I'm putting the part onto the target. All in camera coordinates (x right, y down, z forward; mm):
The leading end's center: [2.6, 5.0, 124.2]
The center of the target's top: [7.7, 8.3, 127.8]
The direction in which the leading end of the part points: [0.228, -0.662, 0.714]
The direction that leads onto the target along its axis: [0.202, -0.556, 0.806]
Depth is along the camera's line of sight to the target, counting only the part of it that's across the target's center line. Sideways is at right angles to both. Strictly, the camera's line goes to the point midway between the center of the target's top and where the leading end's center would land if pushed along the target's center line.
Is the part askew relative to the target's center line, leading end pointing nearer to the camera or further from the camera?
nearer
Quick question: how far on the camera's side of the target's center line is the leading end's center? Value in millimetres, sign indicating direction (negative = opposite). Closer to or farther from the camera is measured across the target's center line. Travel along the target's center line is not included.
3.8
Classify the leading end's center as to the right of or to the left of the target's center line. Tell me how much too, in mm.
5.6 mm left
